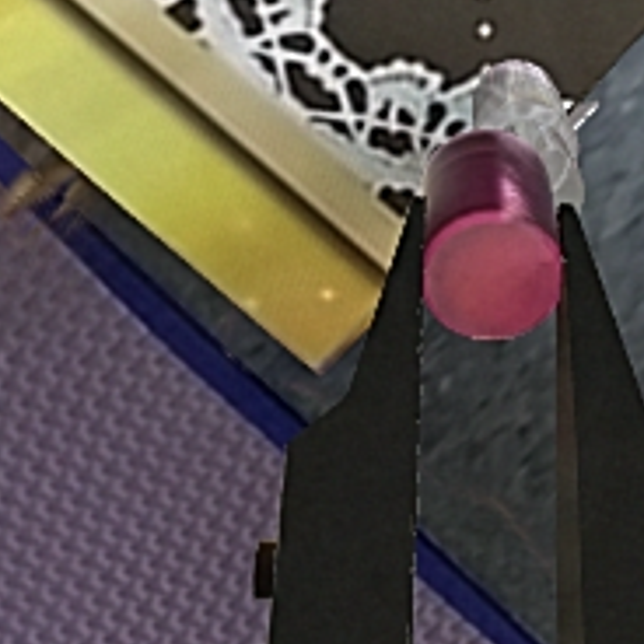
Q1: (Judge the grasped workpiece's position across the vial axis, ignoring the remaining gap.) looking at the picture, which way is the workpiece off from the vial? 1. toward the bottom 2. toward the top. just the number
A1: 2
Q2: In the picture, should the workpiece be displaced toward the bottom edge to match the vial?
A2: Yes
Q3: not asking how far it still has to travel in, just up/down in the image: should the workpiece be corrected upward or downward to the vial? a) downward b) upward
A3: a
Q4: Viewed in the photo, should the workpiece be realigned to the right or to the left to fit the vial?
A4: Right
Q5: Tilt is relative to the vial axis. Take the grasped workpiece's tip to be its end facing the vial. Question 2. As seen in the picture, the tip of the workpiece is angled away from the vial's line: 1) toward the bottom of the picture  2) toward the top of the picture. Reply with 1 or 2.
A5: 2
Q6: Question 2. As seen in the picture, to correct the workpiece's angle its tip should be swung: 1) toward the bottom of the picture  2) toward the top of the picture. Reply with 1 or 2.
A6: 1
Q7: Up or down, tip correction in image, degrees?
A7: Down 13°
